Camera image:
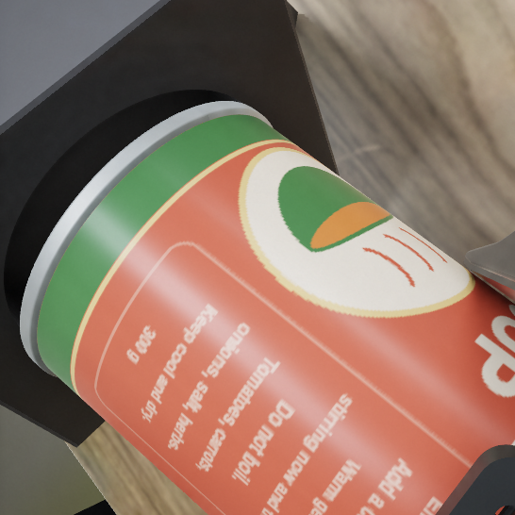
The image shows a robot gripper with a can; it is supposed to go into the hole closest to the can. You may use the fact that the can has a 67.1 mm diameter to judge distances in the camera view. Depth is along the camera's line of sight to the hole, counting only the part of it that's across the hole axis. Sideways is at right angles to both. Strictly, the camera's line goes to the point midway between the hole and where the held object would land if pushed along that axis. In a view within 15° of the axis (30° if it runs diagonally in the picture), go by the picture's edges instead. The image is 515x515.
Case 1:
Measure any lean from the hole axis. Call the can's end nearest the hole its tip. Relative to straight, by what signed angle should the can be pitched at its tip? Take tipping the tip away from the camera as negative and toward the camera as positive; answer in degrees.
-10°

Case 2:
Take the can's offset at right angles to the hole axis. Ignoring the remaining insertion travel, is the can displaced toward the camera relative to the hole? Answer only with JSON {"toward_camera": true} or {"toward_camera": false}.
{"toward_camera": true}

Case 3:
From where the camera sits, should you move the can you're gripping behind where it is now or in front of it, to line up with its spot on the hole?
Behind

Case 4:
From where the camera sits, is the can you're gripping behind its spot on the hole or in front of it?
In front
